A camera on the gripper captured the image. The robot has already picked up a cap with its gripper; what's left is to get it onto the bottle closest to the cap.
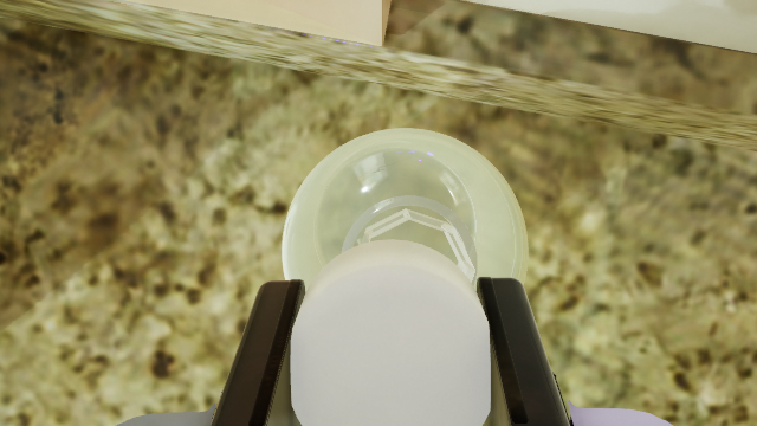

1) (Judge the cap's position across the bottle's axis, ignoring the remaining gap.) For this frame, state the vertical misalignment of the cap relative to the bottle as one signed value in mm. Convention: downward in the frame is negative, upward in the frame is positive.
-6 mm
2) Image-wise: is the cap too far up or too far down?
Too far down
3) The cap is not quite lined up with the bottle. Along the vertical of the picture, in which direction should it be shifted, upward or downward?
Upward
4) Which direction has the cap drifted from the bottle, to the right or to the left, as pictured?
It has drifted to the left.
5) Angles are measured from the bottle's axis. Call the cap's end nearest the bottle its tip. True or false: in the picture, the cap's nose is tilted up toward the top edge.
True
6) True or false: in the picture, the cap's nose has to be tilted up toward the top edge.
False
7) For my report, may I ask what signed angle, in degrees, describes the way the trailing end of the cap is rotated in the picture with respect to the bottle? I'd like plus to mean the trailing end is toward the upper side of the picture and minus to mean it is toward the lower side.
-6°
